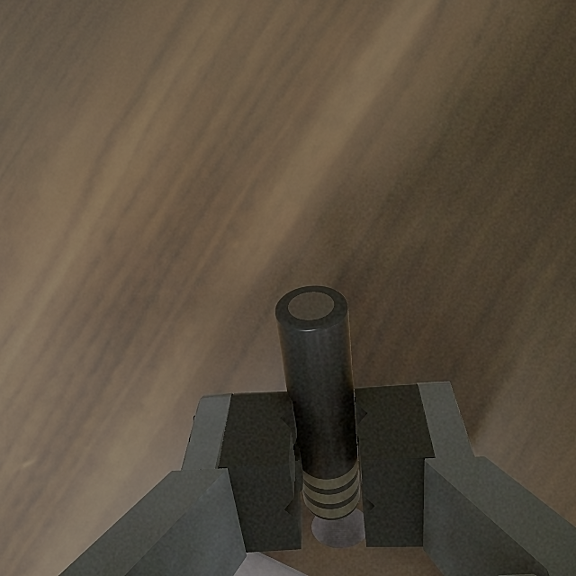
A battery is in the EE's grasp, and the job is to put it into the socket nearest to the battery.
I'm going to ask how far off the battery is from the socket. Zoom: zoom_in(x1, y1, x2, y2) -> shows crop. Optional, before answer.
zoom_in(160, 226, 510, 576)
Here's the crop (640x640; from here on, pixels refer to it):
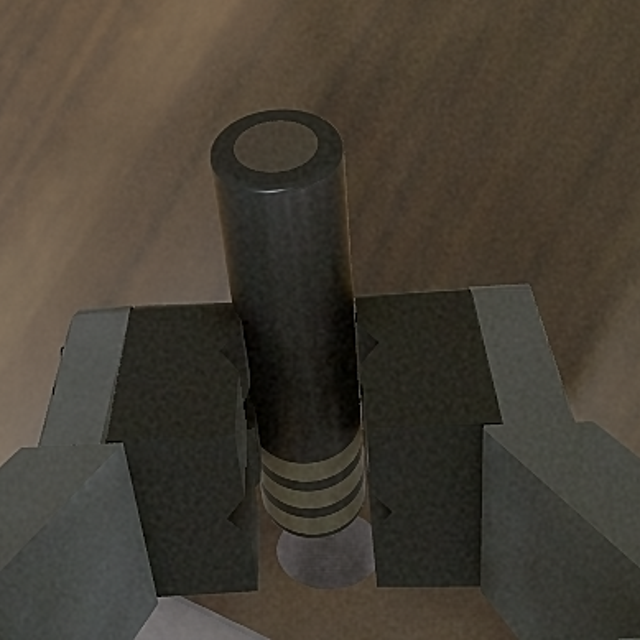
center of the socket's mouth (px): (329, 547)
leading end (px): (314, 500)
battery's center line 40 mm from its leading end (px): (280, 191)
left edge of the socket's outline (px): (276, 550)
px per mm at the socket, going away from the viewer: 7.2
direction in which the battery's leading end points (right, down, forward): [0.11, 0.81, 0.57]
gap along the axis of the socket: 9.0 mm
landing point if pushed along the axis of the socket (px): (320, 568)
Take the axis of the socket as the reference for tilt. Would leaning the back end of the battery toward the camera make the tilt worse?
Yes
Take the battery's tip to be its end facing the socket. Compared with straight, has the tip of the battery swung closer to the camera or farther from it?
farther
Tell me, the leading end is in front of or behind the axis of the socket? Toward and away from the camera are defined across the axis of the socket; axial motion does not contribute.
in front
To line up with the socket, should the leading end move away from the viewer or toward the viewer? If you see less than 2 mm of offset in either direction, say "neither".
away
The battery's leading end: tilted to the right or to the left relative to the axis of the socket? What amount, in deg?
right, 1°
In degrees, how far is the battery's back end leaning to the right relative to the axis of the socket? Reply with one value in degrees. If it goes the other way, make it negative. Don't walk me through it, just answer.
-1
